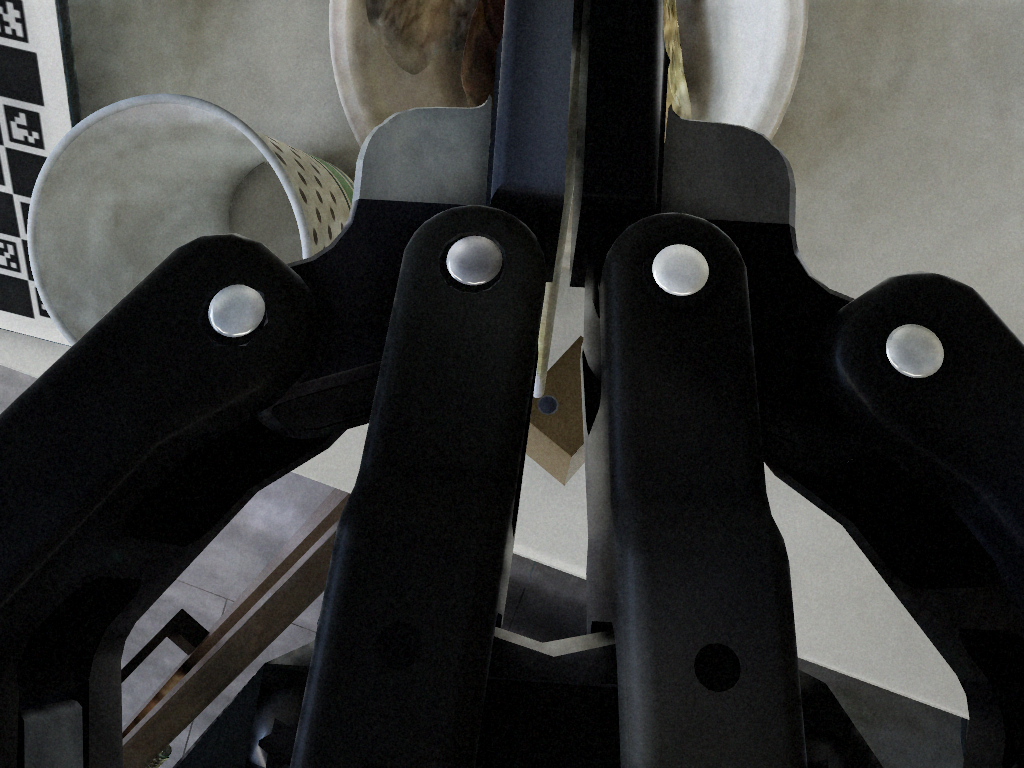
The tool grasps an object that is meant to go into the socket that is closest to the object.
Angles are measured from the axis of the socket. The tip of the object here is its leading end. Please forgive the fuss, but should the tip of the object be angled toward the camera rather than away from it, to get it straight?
Yes

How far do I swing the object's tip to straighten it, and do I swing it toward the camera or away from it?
6°, toward the camera

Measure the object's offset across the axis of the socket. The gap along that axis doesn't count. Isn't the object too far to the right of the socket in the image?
No

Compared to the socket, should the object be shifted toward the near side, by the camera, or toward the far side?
Toward the far side, 3.5 mm.

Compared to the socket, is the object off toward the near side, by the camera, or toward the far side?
Toward the near side, 3.5 mm.
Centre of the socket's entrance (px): [547, 404]
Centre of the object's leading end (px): [537, 391]
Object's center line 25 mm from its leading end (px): [539, 369]
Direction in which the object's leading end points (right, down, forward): [0.00, 0.27, 0.96]
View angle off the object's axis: 15°

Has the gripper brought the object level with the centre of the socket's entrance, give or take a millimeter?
No
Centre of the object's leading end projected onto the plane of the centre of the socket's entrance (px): [535, 413]
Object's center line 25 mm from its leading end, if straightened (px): [540, 361]
